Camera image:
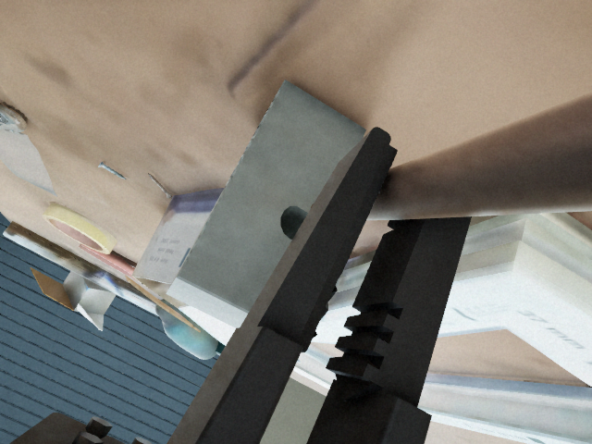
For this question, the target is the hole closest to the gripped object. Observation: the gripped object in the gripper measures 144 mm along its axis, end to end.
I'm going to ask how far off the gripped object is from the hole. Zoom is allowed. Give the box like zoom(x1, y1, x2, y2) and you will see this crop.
zoom(260, 180, 360, 280)
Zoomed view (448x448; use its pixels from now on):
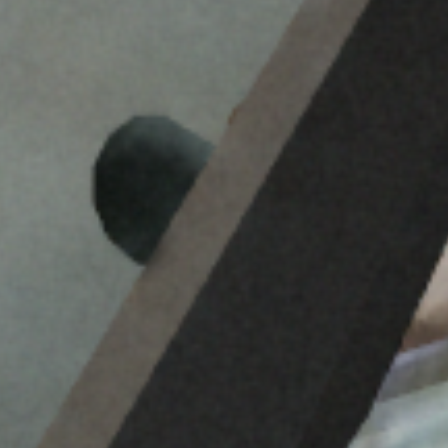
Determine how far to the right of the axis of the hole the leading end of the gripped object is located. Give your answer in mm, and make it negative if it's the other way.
3.3
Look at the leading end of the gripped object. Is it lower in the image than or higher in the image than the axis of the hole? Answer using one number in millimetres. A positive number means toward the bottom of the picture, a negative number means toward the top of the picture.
-1.6
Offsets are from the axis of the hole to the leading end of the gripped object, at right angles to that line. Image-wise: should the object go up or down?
Down
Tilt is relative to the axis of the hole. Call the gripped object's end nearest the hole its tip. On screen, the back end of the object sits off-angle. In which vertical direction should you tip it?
Up
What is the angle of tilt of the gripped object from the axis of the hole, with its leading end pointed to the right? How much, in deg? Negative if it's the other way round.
10
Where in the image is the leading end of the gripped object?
[258, 133]
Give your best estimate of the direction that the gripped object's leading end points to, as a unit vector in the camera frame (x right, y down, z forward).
[-0.15, 0.02, 0.99]
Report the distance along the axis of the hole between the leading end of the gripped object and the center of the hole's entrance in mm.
12.4 mm
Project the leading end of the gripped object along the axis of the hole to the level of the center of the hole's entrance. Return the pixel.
[201, 176]
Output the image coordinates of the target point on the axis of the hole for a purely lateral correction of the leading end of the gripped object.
[219, 149]
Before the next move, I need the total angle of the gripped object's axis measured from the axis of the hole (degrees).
18 degrees
